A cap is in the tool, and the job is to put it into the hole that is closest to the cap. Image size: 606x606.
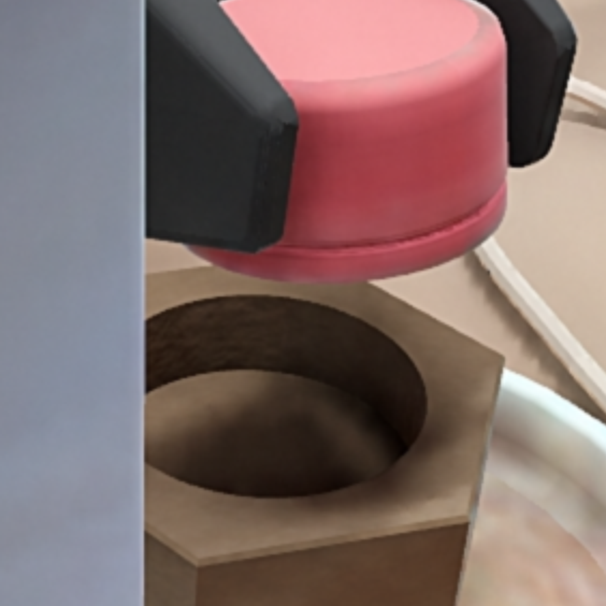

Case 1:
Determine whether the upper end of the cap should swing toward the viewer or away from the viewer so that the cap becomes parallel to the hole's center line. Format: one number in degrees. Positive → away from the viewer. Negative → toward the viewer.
-8
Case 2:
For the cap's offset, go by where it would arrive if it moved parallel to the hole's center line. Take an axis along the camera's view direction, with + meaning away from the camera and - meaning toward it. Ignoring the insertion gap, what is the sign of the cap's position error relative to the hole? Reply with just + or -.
-
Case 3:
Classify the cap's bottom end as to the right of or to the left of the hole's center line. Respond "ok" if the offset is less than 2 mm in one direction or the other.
right
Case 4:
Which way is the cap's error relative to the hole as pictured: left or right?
Right
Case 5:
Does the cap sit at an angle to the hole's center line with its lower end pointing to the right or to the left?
right
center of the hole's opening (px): [261, 389]
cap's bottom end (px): [336, 209]
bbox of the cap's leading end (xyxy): [169, 144, 506, 285]
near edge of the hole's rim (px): [250, 497]
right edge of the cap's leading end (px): [506, 205]
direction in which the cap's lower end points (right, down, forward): [0.08, 0.83, 0.55]
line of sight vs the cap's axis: 66°
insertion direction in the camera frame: [-0.01, 0.75, 0.66]
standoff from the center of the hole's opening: 25.2 mm
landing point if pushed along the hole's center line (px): [315, 414]
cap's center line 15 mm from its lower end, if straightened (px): [350, 68]
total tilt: 10°
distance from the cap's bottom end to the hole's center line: 6.8 mm
